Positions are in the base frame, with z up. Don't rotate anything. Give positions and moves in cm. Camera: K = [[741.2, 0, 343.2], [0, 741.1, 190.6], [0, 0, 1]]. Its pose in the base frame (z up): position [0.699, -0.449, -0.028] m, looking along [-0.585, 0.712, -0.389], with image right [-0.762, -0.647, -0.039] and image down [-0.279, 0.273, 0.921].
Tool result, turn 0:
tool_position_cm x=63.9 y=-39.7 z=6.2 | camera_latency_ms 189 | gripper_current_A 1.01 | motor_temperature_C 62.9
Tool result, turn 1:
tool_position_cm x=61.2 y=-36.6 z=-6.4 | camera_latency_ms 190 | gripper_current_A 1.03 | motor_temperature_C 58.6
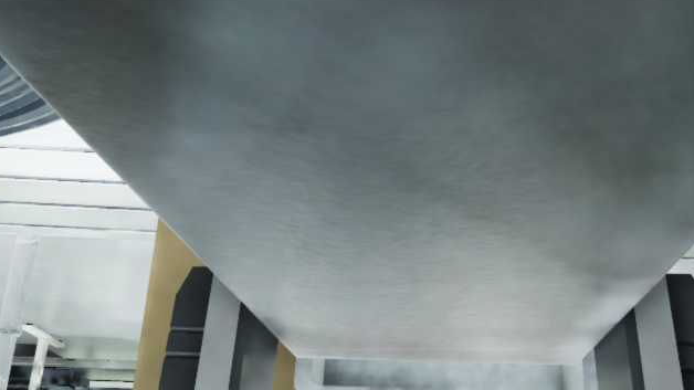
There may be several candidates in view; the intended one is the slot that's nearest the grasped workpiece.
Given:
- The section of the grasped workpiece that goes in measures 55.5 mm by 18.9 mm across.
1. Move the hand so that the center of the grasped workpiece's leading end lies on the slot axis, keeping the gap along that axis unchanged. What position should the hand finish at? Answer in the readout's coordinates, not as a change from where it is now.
x=61.0 y=-36.8 z=-6.2
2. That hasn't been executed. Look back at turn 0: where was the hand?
x=63.9 y=-39.7 z=6.2
